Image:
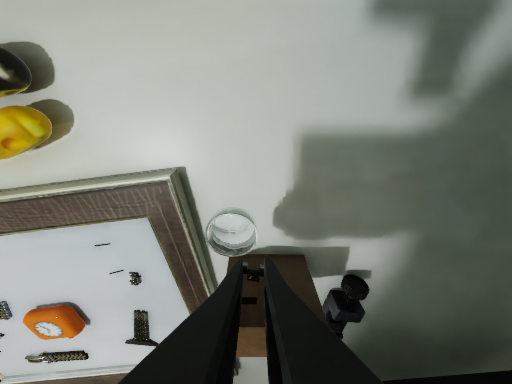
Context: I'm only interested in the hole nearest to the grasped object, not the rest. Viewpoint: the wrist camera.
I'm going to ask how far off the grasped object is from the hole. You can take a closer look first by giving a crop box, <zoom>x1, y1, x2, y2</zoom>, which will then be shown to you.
<zoom>210, 230, 310, 330</zoom>
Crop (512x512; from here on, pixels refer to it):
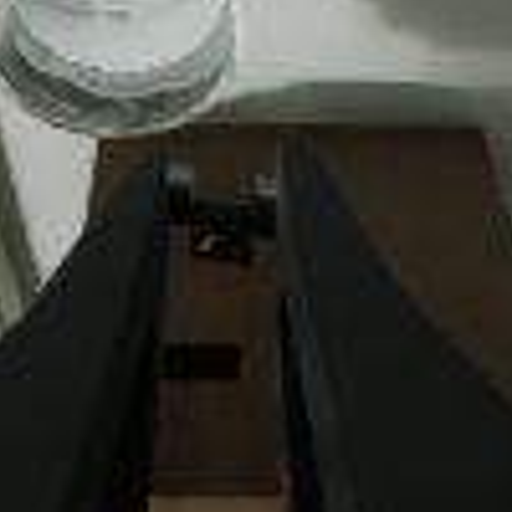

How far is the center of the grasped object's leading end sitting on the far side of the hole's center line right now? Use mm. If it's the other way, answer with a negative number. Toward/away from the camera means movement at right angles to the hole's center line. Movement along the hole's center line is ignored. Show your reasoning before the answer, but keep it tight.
Leading end at (221, 258), hole at (180, 361)
Gap along the axis ≈ 19.6 mm
Pushed straight in, it lands at (219, 374)
Its miss has a component of 13.3 px nearer to the camera
Scale that way ≈ 7.6 px/mm
Offset = 13.3 / 7.6 = 1.8 mm
Answer: -1.8

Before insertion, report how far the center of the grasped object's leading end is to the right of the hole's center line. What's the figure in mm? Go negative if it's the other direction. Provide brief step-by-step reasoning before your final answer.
Leading end at (221, 258), hole at (180, 361)
Gap along the axis ≈ 19.6 mm
Pushed straight in, it lands at (219, 374)
Its miss has a component of 39.2 px to the right
Scale that way ≈ 8.1 px/mm
Offset = 39.2 / 8.1 = 4.8 mm
Answer: 4.8

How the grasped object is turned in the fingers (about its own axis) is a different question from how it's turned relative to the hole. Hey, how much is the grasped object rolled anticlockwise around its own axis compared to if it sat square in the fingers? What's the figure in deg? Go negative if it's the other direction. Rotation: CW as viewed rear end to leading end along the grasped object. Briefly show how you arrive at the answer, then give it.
Across its leading end, its midline runs from (192, 254) to (251, 263)
Square in the fingers, that would run from (191, 258) to (252, 259)
So it's rolled about 9° clockwise
Answer: -9

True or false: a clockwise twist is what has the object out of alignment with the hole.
True

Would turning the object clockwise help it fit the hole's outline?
No.

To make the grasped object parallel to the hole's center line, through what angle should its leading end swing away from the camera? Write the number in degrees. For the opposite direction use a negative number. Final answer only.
0

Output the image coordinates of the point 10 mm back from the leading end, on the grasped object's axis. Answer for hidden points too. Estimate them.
(222, 192)

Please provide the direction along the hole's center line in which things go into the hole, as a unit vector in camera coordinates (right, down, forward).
[-0.02, 0.91, 0.41]

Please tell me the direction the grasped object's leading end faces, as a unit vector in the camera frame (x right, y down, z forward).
[-0.01, 0.92, 0.40]

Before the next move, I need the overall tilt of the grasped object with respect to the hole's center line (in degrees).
1
